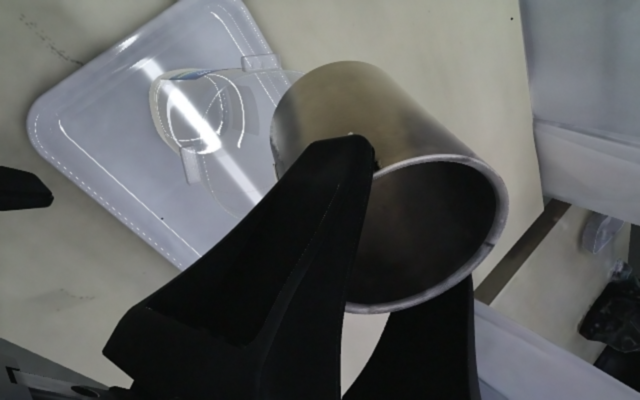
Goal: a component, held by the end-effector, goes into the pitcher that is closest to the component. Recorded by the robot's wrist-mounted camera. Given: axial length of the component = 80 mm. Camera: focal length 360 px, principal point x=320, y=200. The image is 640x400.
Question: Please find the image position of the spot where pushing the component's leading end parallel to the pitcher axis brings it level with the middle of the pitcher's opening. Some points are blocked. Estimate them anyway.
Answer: x=322, y=127
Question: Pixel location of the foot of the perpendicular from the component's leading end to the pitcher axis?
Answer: x=295, y=157
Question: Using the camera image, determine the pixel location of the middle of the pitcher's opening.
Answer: x=280, y=150
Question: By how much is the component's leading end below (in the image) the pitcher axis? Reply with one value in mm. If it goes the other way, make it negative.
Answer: -18.5
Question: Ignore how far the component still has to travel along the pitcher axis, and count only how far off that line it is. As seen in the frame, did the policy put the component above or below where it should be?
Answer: Above
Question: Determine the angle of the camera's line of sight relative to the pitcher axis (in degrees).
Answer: 30
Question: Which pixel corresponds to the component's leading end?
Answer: x=340, y=132
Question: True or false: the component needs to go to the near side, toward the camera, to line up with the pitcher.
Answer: True
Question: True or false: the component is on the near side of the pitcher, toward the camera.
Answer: False
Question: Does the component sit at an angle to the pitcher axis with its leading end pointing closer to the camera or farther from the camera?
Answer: Farther
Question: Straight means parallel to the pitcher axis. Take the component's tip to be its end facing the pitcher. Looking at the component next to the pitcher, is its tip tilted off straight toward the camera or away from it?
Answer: Its tip is tilted off away from the camera.
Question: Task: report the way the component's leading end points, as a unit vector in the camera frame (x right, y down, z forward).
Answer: [-0.23, -0.61, 0.76]
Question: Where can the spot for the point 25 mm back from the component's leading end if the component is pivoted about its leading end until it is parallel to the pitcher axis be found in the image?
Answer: x=373, y=142
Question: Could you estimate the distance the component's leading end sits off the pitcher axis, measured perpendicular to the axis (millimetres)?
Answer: 26.8
